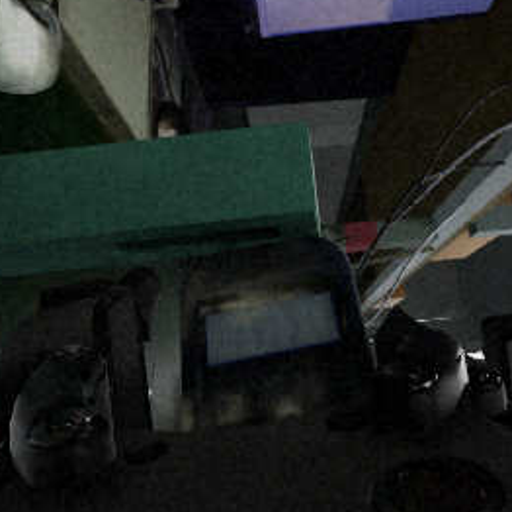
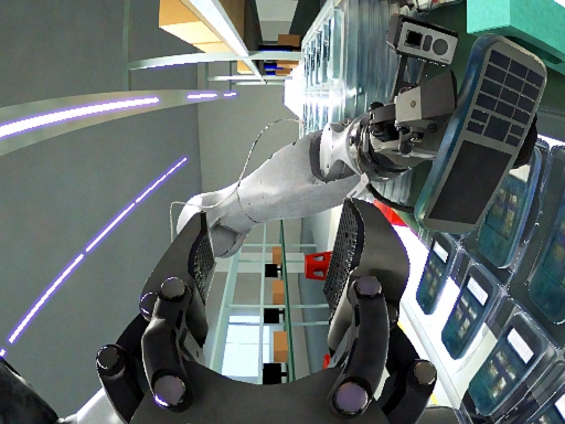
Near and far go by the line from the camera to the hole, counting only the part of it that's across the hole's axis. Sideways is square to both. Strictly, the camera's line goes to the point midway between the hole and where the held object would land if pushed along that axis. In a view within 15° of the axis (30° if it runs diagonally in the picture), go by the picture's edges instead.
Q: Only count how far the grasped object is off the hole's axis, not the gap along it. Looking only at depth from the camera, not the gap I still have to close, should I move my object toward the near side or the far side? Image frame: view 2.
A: Toward the far side.
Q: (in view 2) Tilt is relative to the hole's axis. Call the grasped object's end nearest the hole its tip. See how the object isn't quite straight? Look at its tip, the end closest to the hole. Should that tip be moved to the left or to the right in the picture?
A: Left
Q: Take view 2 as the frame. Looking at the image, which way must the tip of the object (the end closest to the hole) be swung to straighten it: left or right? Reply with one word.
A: left
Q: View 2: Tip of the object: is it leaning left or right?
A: Right.
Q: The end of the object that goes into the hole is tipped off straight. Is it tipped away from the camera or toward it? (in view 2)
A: toward
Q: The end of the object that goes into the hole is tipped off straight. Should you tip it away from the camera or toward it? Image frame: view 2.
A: away
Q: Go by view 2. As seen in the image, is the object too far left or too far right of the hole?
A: Too far left
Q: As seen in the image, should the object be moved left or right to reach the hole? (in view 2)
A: Right
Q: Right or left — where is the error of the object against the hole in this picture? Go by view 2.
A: Left
